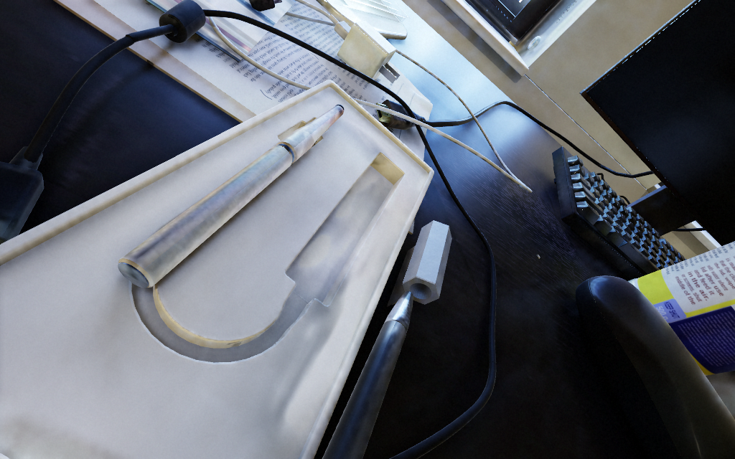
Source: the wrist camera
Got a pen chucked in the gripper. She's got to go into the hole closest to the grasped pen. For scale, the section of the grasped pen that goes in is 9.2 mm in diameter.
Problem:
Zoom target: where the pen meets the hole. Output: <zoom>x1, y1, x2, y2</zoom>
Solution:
<zoom>350, 250, 450, 350</zoom>
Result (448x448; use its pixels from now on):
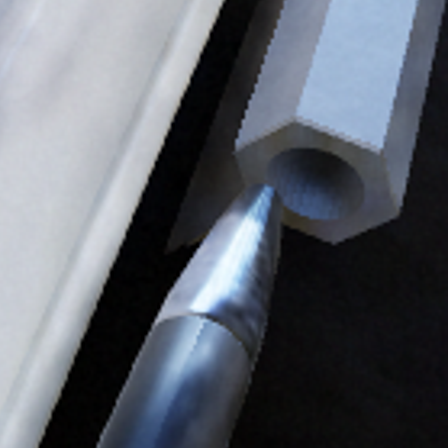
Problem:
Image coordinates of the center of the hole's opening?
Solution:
(314, 184)
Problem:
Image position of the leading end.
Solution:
(262, 200)
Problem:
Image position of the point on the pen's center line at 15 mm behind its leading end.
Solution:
(220, 304)
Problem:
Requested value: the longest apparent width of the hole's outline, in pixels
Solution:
103
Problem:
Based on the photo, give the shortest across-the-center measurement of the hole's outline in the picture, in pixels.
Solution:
68
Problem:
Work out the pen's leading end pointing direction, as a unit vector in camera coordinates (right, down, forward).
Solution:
[0.35, -0.43, 0.83]
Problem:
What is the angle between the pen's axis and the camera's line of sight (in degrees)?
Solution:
40
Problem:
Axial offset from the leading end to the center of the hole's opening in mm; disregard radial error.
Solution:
4.6 mm
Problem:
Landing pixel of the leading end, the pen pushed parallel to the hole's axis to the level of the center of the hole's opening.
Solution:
(272, 166)
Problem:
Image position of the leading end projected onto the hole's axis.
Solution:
(305, 219)
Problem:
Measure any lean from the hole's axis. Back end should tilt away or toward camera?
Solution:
away
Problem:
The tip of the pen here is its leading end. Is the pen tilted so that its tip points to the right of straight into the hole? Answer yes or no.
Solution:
yes
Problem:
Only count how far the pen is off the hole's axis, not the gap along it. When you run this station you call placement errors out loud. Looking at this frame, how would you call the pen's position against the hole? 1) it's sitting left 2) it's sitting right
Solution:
1
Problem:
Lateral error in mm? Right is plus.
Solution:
-4.4 mm
